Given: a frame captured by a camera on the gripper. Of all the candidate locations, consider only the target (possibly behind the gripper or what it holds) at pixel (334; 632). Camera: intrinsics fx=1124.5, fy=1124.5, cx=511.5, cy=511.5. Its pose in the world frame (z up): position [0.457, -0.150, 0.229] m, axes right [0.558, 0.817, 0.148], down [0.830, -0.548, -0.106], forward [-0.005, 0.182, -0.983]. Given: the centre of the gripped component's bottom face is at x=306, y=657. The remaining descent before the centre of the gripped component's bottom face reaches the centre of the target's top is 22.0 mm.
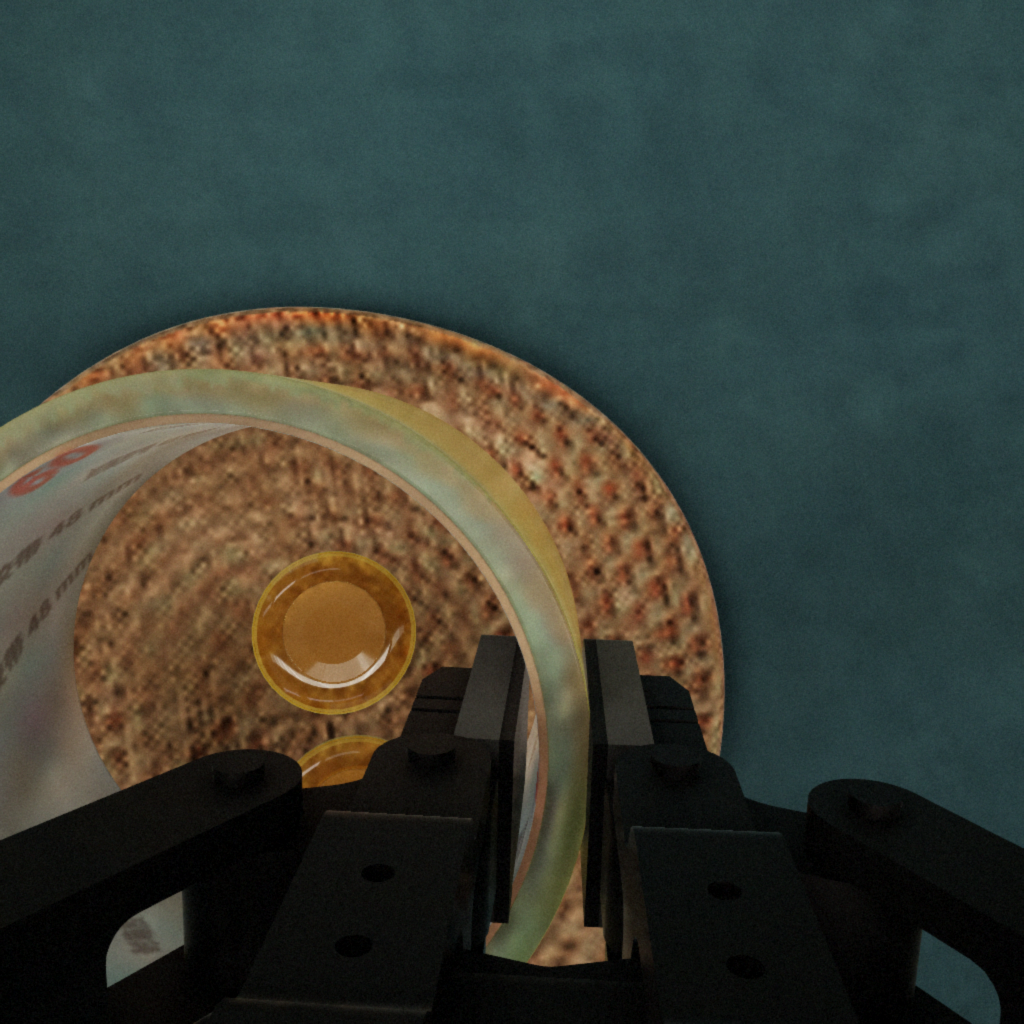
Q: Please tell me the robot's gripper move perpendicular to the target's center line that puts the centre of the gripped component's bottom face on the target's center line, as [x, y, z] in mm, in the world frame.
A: [-1.0, 5.9, 0.0]

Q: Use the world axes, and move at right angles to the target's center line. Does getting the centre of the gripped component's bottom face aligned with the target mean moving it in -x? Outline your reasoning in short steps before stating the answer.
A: Move right ≈ 4.3 mm, along [0.56, 0.83, 0.00]
Move down in the image ≈ -4.2 mm, along [0.83, -0.56, 0.00]
x: 4.3 × 0.56 + -4.2 × 0.83 = -1.1 mm
Final answer: yes

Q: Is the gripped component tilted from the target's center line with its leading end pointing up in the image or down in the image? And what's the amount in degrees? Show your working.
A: Leading end at x=306, y=657
50 mm back along its center line: x=215, y=747
If it were straight, that would be at x=293, y=666
The difference has a component of 81.3 px down in the image
At about 8.49 px/mm, that's 81.3 / 8.49 = 9.6 mm
Its back end leans asin(9.6 / 50) = 11° that way, so its leading end points up in the image
Final answer: 11° up

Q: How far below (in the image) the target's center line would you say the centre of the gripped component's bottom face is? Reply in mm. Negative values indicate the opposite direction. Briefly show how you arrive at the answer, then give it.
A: Leading end at x=306, y=657, target at x=334, y=632
Gap along the axis ≈ 22.0 mm
Pushed straight on, it lands at x=310, y=655
Its miss has a component of 23.0 px down in the image
Scale that way ≈ 5.5 px/mm
Offset = 23.0 / 5.5 = 4.2 mm
Final answer: 4.2

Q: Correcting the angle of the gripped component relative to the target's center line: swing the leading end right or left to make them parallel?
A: left

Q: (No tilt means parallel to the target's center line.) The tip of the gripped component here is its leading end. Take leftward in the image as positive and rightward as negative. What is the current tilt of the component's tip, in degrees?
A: -10°

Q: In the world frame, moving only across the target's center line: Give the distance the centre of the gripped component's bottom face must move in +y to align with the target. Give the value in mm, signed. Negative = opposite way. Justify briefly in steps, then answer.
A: Move right ≈ 4.3 mm, along [0.56, 0.83, 0.00]
Move down in the image ≈ -4.2 mm, along [0.83, -0.56, 0.00]
y: 4.3 × 0.83 + -4.2 × -0.56 = 5.9 mm
Final answer: 5.9
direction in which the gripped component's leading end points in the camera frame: [0.03, -0.09, 1.00]
